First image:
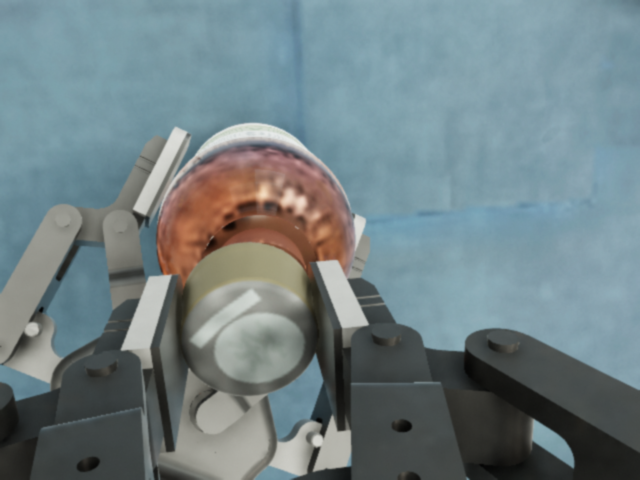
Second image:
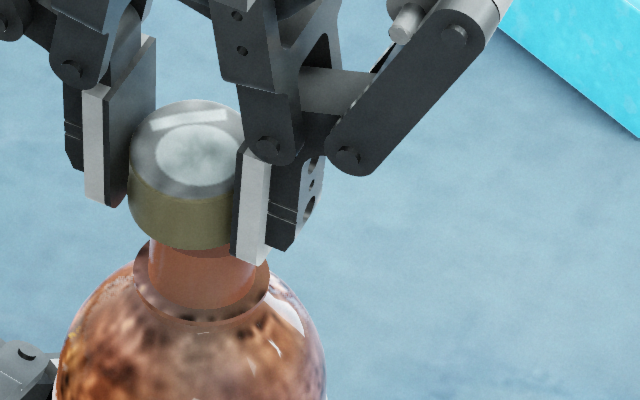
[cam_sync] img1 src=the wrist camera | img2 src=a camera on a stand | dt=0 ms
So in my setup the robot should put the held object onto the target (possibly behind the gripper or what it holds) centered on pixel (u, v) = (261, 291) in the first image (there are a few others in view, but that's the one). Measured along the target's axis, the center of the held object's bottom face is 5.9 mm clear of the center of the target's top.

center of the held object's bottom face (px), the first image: x=248, y=301
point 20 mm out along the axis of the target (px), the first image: x=262, y=321
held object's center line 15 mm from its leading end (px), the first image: x=250, y=335
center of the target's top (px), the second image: x=206, y=219
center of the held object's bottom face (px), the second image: x=195, y=196
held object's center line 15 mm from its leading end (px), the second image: x=194, y=155
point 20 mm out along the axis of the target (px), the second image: x=211, y=155
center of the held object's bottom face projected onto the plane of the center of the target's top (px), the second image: x=194, y=215
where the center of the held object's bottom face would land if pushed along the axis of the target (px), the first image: x=248, y=293
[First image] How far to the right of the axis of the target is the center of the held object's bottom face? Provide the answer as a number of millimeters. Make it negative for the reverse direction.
-3
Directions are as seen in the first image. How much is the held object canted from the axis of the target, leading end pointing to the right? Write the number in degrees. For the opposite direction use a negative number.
-1.1
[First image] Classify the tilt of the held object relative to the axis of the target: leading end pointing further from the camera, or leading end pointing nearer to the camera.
nearer
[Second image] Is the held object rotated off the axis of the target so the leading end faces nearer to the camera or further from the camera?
further
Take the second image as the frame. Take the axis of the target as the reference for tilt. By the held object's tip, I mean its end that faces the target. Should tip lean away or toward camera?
toward
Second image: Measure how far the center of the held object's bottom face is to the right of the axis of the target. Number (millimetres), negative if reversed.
-3
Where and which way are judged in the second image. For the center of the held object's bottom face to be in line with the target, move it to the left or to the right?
right
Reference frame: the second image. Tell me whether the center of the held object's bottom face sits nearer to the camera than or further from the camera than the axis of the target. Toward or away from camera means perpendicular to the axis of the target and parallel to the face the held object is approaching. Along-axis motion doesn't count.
further
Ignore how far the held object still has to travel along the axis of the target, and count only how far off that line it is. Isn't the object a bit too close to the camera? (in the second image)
No
